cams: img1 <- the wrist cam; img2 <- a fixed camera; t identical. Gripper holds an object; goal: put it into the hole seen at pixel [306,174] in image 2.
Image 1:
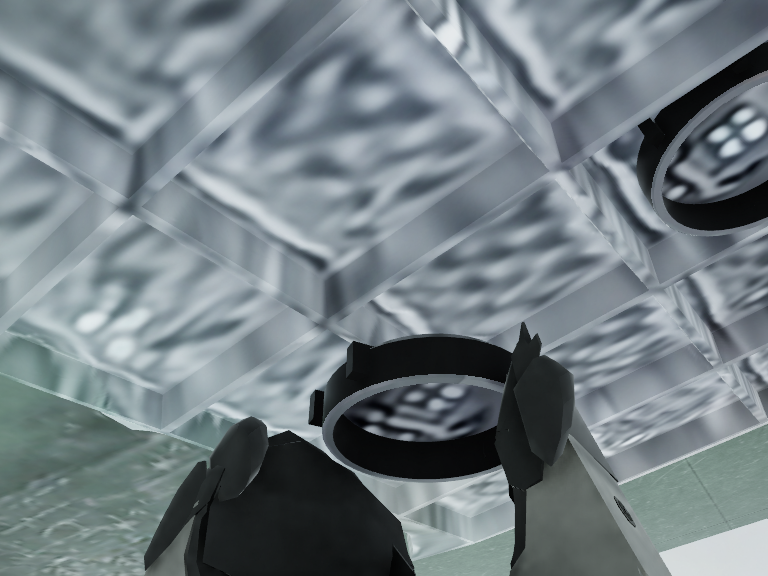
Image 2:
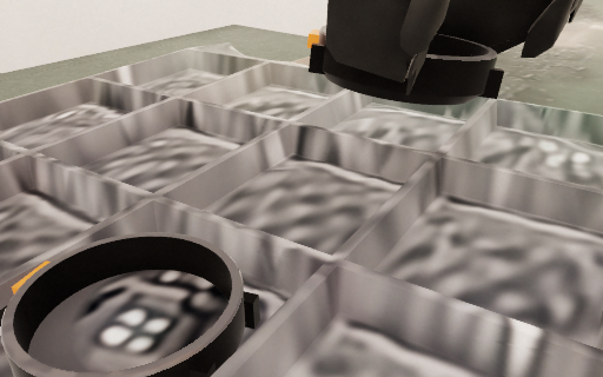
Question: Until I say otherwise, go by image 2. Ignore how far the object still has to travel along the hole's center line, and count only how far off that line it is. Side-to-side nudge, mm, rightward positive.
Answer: -25 mm

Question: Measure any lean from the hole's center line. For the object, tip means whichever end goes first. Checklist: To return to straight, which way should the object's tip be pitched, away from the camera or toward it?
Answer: The tip should be pitched 4° away from the camera.

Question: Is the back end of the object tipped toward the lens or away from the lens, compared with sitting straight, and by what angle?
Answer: Away from the lens, 4°

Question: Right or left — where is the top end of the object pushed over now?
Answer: It is pushed over to the right.

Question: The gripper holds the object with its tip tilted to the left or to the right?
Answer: The tip is tilted to the left.

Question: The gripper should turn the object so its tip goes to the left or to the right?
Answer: So the tip goes to the right.
